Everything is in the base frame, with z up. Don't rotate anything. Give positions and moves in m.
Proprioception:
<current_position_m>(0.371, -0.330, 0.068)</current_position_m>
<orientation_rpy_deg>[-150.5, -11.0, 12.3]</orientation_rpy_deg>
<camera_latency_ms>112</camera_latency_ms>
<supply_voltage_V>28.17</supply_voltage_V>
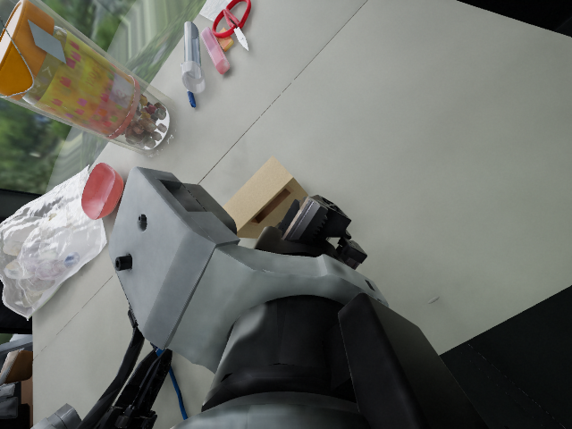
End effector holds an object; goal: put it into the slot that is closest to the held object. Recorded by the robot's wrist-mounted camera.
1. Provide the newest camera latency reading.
112 ms
